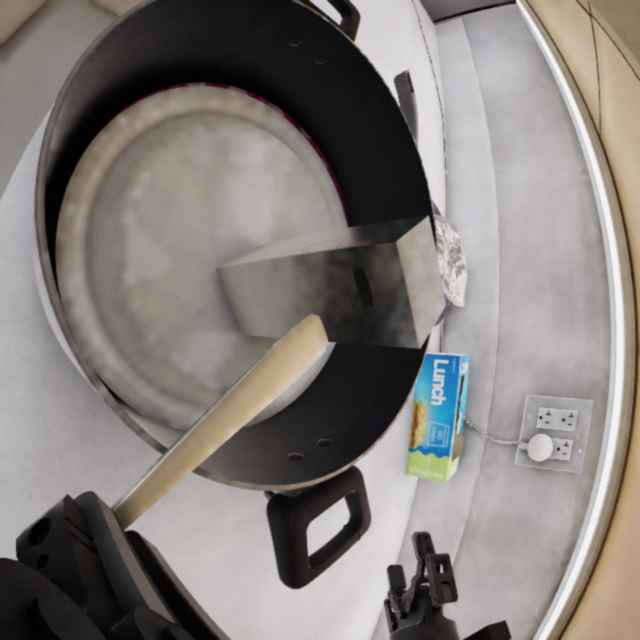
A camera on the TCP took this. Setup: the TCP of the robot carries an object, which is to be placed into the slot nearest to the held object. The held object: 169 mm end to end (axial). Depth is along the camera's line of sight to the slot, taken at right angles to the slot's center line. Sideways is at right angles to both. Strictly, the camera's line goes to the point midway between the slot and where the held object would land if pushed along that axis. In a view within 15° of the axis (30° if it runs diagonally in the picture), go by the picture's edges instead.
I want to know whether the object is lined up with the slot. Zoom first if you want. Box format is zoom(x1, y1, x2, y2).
zoom(160, 220, 430, 490)
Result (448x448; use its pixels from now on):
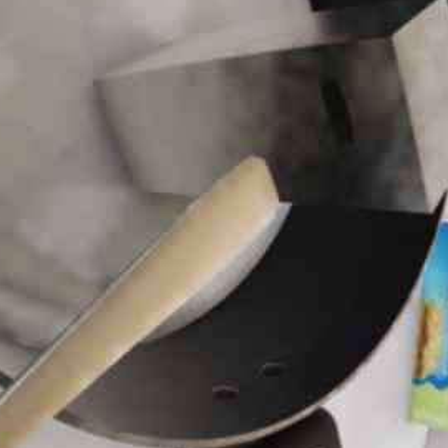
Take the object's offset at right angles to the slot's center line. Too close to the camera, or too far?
Too far.
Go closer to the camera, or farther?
Closer.
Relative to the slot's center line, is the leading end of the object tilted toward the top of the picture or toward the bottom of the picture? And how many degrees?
1 degree up
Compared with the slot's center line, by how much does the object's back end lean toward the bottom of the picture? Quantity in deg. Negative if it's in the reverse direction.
1
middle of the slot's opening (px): (338, 114)
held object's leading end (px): (269, 181)
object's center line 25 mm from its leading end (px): (189, 257)
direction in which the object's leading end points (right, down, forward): [0.55, -0.50, 0.66]
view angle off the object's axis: 49 degrees
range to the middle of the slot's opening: 12.0 cm
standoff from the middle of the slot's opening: 23.1 mm
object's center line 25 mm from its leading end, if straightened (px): (187, 256)
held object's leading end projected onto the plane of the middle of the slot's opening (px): (325, 129)
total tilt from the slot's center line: 1 degree
